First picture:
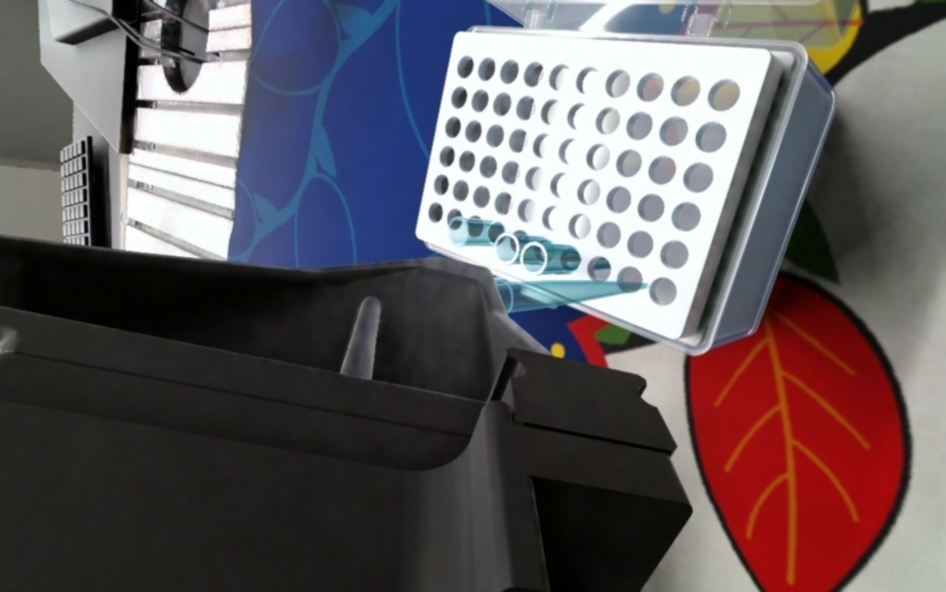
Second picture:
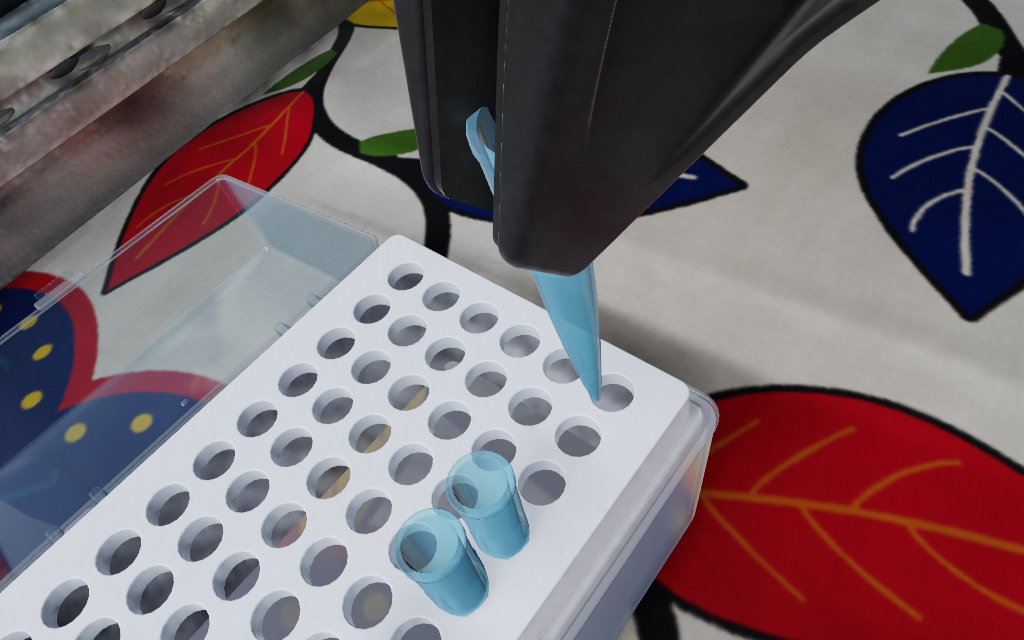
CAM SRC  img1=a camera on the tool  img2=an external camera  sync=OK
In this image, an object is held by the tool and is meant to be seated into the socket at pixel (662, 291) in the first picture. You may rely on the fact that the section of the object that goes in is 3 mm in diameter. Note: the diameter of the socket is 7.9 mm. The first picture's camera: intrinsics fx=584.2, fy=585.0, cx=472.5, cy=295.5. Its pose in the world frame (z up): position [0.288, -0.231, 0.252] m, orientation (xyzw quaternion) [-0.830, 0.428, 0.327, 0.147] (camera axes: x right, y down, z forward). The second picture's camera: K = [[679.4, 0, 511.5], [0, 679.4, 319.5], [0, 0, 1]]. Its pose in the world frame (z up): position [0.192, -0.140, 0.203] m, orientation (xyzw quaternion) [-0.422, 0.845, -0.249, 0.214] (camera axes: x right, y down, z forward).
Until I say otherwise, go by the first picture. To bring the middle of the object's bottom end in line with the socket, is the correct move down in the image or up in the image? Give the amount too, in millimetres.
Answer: down, 2 mm
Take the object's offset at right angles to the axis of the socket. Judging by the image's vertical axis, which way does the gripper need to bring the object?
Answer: Down
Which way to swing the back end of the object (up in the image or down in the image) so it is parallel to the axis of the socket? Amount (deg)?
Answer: up, 1 degree
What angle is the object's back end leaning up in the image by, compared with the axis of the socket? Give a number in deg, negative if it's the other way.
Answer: -1
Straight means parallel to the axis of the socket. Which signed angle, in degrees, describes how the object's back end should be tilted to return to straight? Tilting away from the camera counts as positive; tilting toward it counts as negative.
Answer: -12°
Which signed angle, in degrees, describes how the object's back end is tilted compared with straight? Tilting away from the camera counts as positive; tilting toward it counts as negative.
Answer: +12°
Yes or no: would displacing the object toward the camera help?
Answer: Yes
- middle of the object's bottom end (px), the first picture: (647, 285)
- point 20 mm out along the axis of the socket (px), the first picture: (628, 294)
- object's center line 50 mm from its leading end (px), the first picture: (508, 297)
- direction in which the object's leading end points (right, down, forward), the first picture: [0.81, -0.06, 0.58]
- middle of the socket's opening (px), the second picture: (612, 391)
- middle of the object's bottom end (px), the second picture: (596, 397)
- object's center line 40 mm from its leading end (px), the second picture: (569, 293)
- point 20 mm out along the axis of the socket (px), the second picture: (607, 325)
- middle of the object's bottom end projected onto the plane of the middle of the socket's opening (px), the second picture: (597, 405)
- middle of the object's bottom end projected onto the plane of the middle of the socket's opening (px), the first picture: (651, 285)
